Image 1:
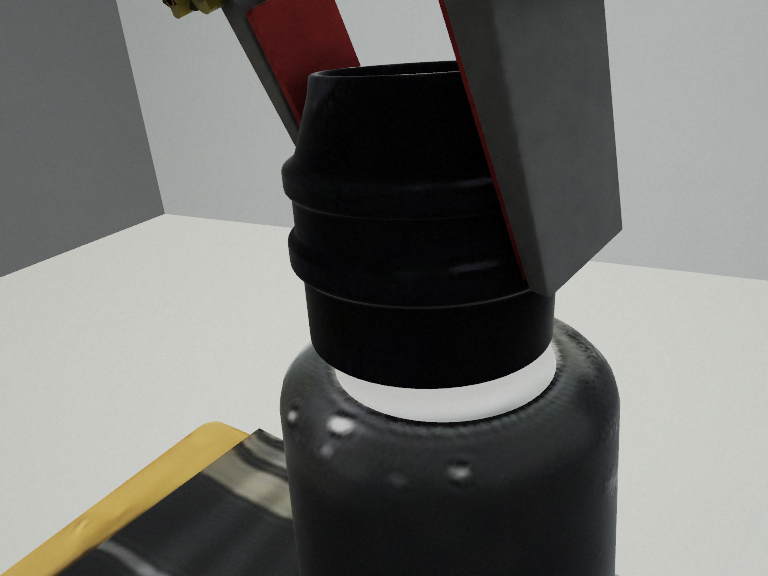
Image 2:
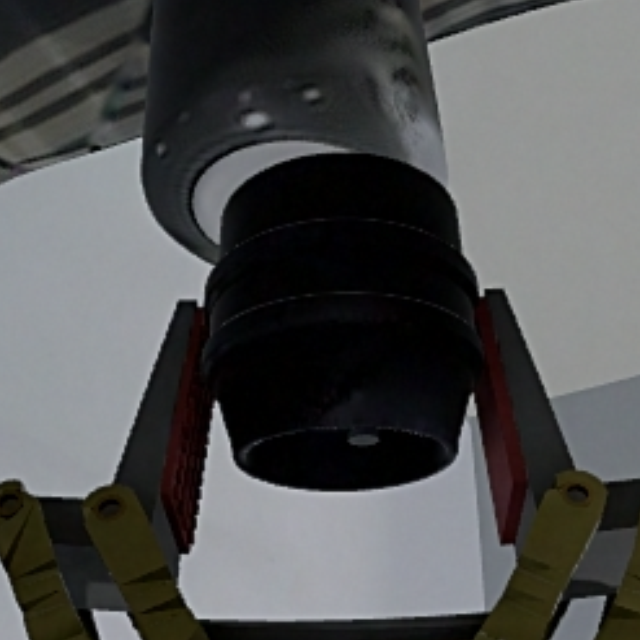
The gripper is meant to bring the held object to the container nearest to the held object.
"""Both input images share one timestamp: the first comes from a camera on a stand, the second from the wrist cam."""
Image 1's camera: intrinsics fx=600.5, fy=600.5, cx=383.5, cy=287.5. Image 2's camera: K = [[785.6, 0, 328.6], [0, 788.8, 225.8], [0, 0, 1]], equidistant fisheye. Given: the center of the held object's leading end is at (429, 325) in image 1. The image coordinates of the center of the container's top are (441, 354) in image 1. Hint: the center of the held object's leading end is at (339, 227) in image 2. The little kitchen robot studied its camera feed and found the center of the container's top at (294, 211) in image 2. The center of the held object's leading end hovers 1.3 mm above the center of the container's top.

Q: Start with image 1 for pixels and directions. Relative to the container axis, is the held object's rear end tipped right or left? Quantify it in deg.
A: Right, 1 deg
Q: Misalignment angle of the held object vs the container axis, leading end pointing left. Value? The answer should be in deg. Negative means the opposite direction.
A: +1
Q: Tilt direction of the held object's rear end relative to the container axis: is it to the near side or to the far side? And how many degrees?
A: Far side, 1 deg
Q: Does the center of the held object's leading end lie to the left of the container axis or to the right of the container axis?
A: Left
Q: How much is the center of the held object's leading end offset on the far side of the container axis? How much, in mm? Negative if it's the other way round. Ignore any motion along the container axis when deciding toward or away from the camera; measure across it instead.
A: +12
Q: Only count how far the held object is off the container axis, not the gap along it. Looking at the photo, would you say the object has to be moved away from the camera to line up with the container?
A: No
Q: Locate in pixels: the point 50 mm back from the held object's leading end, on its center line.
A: (423, 120)
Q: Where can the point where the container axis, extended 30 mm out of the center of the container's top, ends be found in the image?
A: (437, 231)
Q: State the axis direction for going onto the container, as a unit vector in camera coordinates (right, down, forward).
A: [0.07, 0.91, 0.41]
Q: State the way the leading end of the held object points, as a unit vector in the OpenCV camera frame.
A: [0.06, 0.92, 0.39]
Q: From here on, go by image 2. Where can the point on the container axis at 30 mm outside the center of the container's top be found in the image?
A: (291, 317)
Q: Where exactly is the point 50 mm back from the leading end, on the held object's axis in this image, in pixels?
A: (344, 415)
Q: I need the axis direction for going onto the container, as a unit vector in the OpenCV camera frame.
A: [0.00, -0.81, 0.59]
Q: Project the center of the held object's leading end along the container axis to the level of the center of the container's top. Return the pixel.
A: (339, 223)
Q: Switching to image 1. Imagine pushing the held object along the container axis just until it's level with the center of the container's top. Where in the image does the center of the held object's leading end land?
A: (430, 329)
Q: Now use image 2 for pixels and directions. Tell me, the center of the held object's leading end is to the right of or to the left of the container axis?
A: Right
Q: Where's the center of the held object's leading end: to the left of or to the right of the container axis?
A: Right
